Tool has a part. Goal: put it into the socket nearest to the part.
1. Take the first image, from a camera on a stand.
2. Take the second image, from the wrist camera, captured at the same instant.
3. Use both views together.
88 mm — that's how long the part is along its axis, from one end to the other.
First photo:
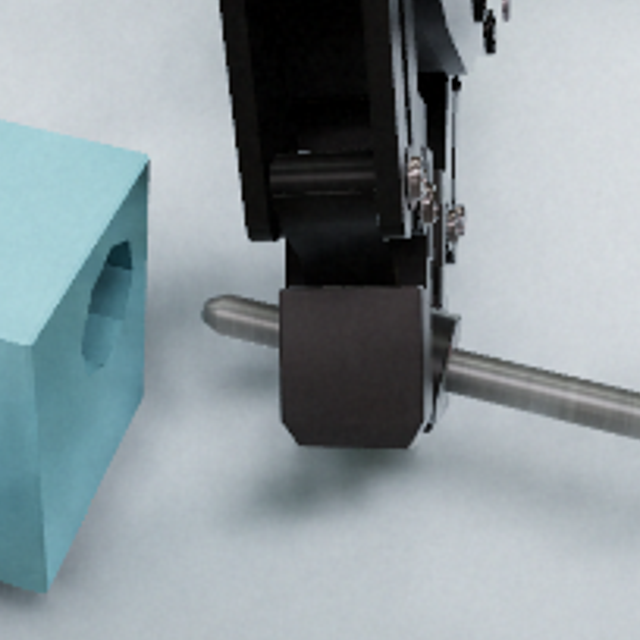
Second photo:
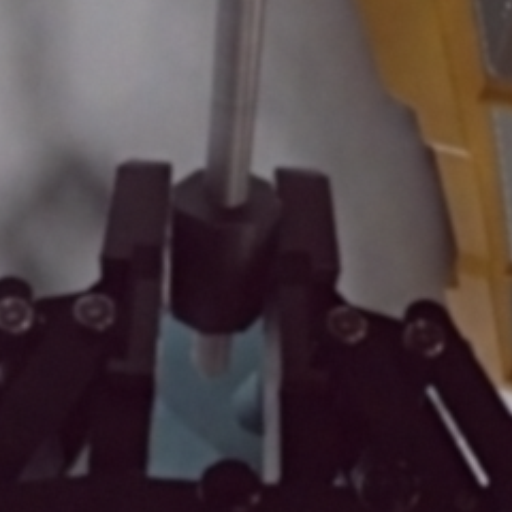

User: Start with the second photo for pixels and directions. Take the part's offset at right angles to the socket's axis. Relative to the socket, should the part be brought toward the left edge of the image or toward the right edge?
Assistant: It should be brought toward the right edge.
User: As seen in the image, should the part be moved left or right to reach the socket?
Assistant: Right
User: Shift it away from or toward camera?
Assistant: Away
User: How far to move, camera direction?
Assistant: 1.7 mm away from the camera.
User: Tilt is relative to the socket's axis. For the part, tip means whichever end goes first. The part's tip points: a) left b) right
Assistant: a
